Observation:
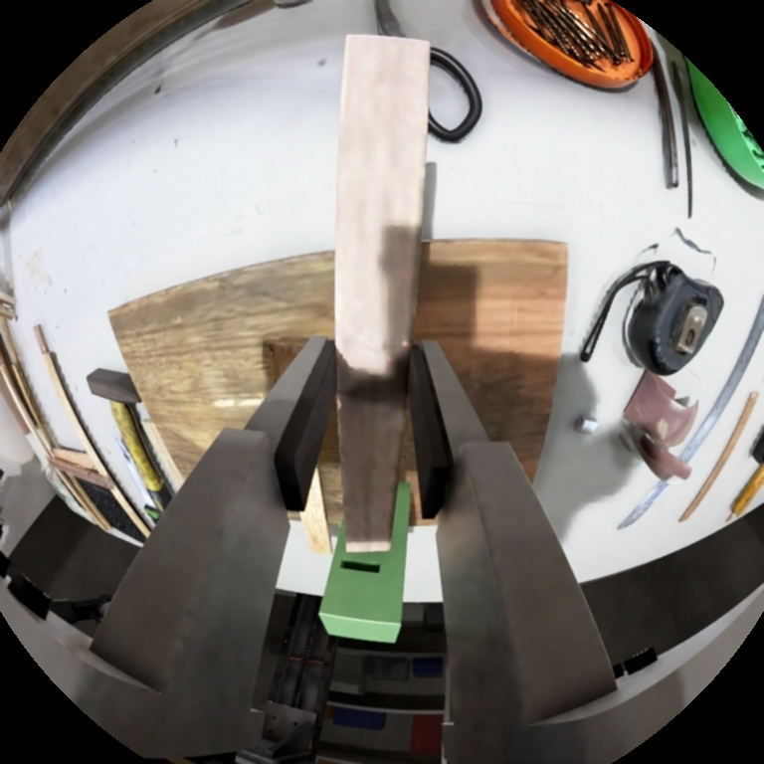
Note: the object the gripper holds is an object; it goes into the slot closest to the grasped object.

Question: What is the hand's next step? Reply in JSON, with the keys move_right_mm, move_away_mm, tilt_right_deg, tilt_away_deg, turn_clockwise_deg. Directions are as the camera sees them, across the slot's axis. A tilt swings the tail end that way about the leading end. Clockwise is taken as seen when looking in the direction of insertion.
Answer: {"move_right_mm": -4.0, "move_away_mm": 2.2, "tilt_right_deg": -1, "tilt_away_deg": -1, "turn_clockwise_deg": 11}

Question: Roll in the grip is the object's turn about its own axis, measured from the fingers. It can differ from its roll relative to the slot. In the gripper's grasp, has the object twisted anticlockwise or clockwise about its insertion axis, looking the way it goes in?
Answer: Anticlockwise

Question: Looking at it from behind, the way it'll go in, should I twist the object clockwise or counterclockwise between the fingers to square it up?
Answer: clockwise
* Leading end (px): [368, 546]
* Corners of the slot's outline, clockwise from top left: [342, 557], [380, 562], [379, 573], [339, 568]
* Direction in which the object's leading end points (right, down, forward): [-0.04, 0.88, 0.48]
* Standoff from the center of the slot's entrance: 24 mm
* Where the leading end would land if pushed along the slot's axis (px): [368, 569]
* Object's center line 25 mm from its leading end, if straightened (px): [368, 515]
